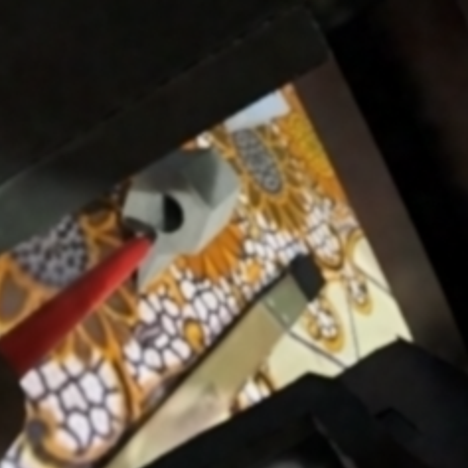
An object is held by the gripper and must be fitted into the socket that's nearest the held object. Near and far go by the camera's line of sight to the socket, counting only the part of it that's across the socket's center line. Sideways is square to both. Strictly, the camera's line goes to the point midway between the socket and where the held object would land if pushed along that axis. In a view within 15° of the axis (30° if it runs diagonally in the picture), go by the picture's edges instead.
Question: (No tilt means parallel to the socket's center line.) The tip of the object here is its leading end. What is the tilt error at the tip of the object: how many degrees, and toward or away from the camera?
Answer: 14° away from the camera
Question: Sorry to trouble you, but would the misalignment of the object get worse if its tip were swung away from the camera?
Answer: Yes
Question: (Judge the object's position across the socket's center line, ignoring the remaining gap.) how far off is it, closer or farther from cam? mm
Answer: farther, 5.6 mm
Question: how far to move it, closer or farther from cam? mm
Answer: closer, 5.6 mm
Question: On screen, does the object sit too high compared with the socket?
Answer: No
